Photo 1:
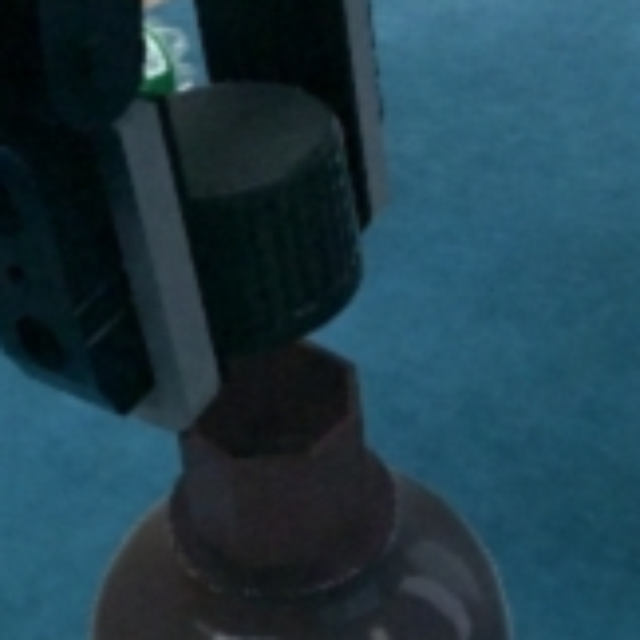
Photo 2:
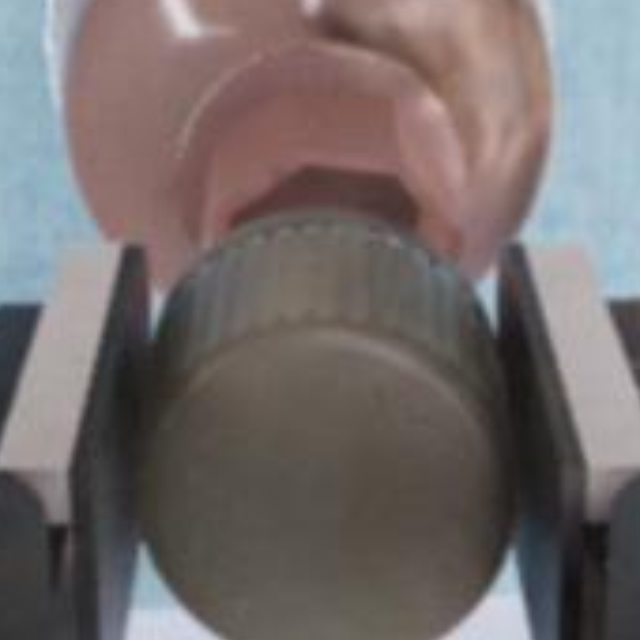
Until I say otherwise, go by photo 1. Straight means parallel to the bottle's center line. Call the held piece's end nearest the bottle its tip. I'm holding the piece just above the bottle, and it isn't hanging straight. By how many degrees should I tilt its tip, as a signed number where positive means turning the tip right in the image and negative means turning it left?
-4.1°

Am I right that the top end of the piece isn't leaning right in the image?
Yes

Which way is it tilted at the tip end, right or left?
right

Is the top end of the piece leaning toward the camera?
Yes

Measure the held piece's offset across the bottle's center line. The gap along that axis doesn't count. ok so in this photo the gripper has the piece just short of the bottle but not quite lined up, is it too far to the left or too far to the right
too far to the left

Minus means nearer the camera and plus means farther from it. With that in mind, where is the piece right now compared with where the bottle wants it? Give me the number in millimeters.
-1.4 mm

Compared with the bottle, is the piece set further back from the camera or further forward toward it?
Further forward

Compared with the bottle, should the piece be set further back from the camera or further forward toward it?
Further back
